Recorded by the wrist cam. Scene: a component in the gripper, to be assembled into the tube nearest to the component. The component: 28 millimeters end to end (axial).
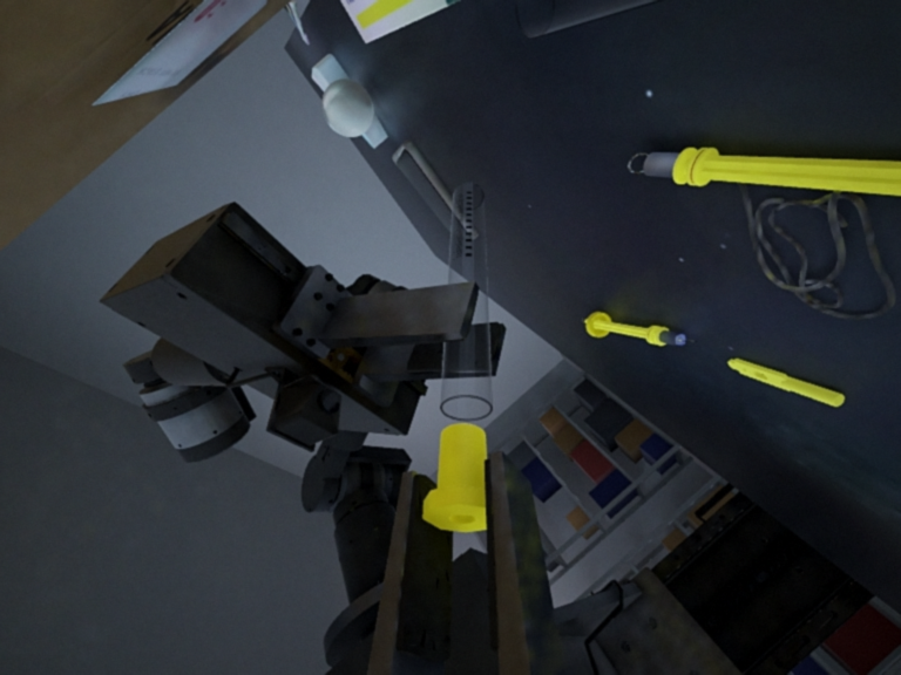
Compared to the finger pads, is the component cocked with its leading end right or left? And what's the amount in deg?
0 degrees

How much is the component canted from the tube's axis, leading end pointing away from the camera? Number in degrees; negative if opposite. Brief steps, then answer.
If it were straight, the component would be seen about 66° from end-on
It's seen about 60° from end-on
Its tail end leans 66 - 60 = 6° toward the camera, so its leading end points away from the camera
Answer: 6

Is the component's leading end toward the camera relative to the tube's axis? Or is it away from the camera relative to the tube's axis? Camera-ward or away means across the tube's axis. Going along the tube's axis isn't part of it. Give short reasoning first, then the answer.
Leading end at (463, 434), tube at (466, 409)
Gap along the axis ≈ 7.0 mm
Pushed straight in, it lands at (463, 416)
Its miss has a component of 7.2 px away from the camera
Scale that way ≈ 1.28 px/mm
Offset = 7.2 / 1.28 = 5.6 mm
Answer: away

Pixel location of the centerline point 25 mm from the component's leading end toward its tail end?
(462, 507)

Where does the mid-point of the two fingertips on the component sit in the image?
(467, 480)

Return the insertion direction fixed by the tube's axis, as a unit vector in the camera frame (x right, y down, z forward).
[0.04, -0.78, 0.63]

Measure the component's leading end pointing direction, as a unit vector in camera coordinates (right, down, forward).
[0.03, -0.71, 0.70]

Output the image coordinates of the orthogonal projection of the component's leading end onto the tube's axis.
(466, 428)
